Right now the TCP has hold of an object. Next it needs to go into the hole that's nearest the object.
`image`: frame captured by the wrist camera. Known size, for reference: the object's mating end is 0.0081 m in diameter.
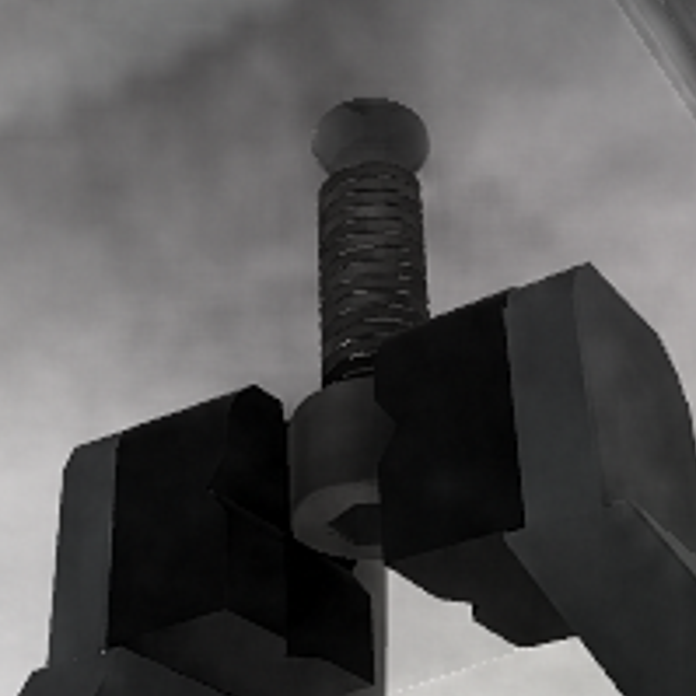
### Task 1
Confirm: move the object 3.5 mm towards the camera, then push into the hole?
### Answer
Not yet. Swing the object's back end 3.0° left and 10.6° towards the camera, pivoting on its leading end. Then make that move, and slide it straight in.
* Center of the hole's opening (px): (371, 144)
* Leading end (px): (369, 190)
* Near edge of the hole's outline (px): (372, 99)
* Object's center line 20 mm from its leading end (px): (379, 415)
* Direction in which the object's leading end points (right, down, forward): [-0.04, -0.81, 0.58]
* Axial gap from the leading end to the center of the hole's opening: 1.4 mm
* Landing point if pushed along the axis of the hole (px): (369, 178)
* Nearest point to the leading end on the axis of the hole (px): (371, 156)
